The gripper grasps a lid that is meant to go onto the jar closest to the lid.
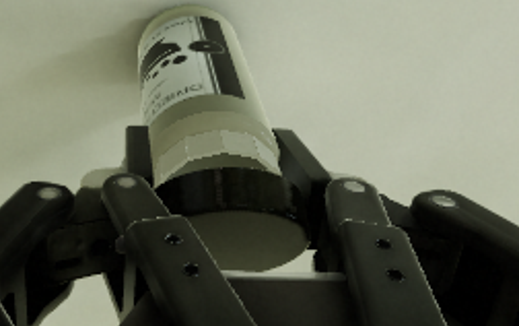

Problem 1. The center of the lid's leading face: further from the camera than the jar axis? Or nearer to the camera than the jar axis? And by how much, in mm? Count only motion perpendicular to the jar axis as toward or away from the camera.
Nearer, 2.7 mm
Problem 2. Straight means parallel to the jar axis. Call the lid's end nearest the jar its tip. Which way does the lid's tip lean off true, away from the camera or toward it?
Toward
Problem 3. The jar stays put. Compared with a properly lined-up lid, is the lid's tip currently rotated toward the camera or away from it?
The tip is rotated 14° toward the camera.
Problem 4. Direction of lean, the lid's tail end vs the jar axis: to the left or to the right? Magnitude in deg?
Left, 5°
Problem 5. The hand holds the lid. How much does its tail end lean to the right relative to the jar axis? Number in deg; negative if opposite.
-5
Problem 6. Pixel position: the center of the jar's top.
[218, 199]
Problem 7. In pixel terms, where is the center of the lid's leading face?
[220, 208]
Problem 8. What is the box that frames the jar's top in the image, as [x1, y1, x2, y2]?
[154, 150, 284, 240]
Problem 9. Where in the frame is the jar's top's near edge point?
[208, 151]
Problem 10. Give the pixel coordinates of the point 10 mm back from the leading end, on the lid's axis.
[224, 241]
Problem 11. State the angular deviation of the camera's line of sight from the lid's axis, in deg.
63°
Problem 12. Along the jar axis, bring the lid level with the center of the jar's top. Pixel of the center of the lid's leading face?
[217, 192]
